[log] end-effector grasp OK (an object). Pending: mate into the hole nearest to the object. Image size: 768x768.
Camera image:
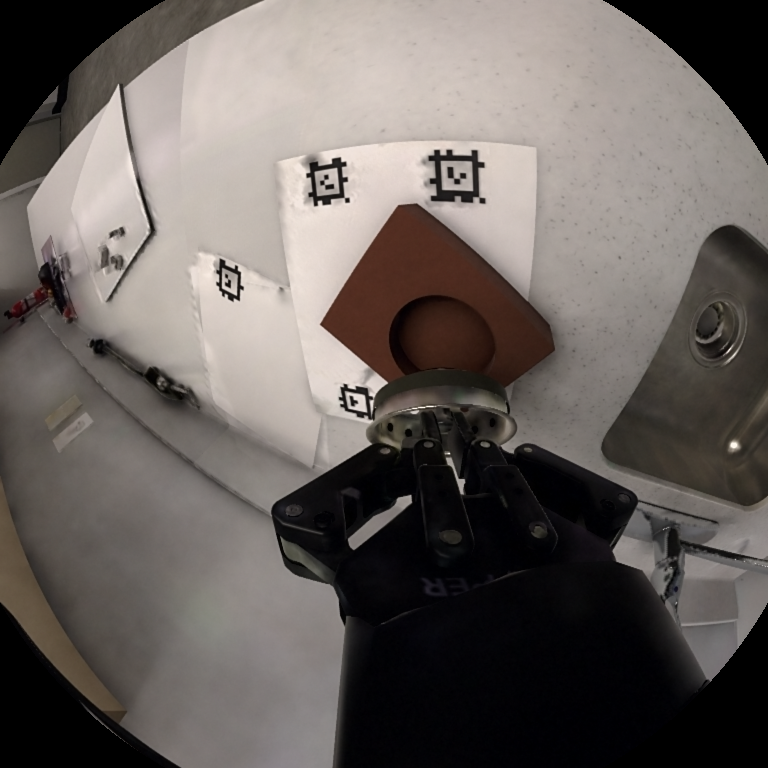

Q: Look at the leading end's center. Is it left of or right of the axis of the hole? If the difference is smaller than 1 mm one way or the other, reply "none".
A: Right
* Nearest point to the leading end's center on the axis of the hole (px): [422, 381]
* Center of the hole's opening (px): [440, 348]
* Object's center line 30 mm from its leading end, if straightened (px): [425, 419]
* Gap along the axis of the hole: 43.8 mm
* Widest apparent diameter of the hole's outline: 110 px
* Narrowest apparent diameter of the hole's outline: 94 px
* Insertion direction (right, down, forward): [0.38, -0.55, 0.74]
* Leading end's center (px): [439, 386]
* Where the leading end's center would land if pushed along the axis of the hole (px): [454, 351]
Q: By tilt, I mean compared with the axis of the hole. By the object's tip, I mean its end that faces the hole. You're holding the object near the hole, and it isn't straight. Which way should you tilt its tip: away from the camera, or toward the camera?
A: away
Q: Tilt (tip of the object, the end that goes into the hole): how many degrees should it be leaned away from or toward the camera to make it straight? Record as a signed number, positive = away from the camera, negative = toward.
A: 20°
